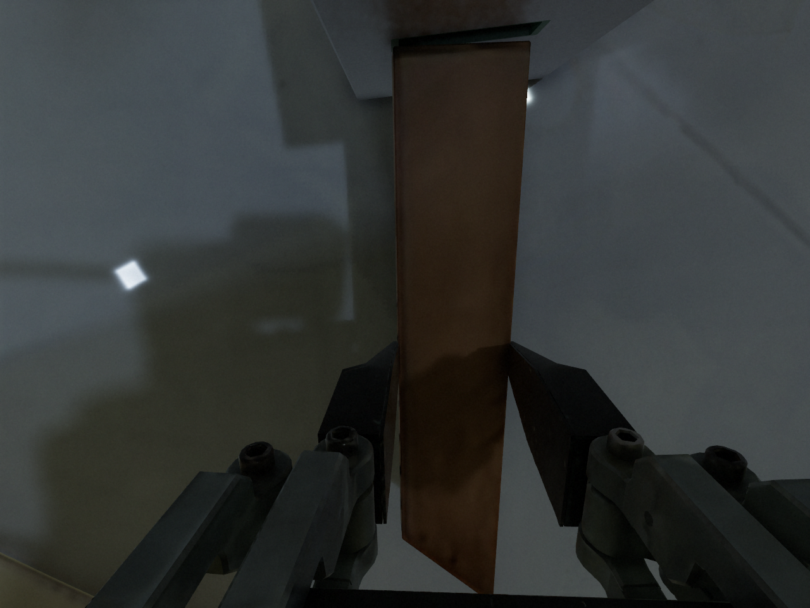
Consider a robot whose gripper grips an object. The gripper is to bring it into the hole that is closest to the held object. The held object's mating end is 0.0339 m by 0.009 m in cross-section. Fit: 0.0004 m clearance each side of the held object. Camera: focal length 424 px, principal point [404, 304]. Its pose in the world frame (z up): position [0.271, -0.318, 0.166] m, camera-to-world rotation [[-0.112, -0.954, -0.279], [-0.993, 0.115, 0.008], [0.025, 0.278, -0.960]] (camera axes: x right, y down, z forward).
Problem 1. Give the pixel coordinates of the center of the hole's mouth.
[467, 36]

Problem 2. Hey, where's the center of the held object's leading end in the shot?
[459, 45]

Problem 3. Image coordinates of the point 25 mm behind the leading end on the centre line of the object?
[457, 151]

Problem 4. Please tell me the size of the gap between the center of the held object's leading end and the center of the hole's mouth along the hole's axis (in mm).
2

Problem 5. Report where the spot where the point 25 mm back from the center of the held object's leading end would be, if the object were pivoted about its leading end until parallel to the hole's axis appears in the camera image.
[466, 150]

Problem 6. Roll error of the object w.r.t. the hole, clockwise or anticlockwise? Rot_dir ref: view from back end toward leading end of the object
clockwise

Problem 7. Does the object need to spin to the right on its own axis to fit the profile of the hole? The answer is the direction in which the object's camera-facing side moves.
no

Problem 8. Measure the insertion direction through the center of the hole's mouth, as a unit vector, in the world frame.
[1.00, 0.00, 0.00]

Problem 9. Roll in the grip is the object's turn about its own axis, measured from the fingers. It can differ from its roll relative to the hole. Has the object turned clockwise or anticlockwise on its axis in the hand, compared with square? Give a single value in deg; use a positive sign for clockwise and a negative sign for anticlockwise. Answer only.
+5.9

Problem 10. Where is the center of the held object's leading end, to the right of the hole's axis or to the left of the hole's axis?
left

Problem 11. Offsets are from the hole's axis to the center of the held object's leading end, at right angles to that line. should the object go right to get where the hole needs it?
yes

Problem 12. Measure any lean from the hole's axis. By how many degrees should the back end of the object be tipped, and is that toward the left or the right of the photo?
5.7°, toward the right.

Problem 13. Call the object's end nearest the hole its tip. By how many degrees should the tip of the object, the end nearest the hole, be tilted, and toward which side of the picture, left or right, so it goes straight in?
5.7° to the left

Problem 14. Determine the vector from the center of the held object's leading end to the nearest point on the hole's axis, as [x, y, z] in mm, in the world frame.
[0.0, -2.1, -0.1]

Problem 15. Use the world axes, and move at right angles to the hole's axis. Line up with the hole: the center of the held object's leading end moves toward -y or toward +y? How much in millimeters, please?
2 mm -y
